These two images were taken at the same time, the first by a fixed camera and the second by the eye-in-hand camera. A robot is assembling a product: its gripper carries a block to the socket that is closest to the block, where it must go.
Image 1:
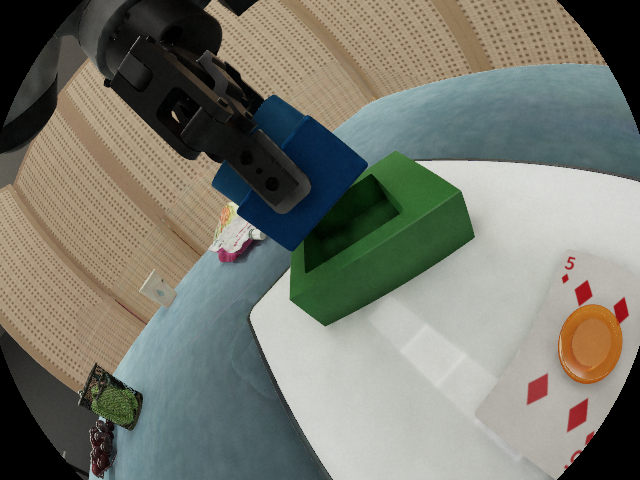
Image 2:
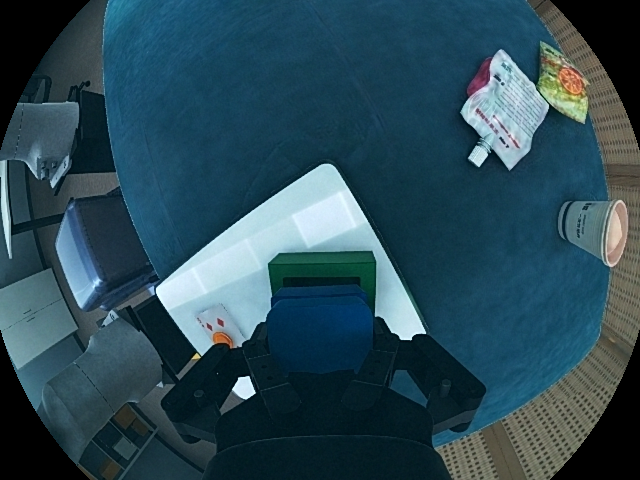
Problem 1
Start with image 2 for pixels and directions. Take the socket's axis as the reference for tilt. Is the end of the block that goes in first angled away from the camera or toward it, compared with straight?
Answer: away
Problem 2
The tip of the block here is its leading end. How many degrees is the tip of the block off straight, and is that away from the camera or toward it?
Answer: 16.0°, away from the camera
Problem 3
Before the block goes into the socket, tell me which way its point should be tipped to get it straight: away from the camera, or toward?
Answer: Toward
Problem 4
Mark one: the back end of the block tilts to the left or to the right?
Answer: right
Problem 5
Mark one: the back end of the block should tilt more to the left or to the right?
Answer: left
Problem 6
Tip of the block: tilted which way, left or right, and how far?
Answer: 4.2° to the left
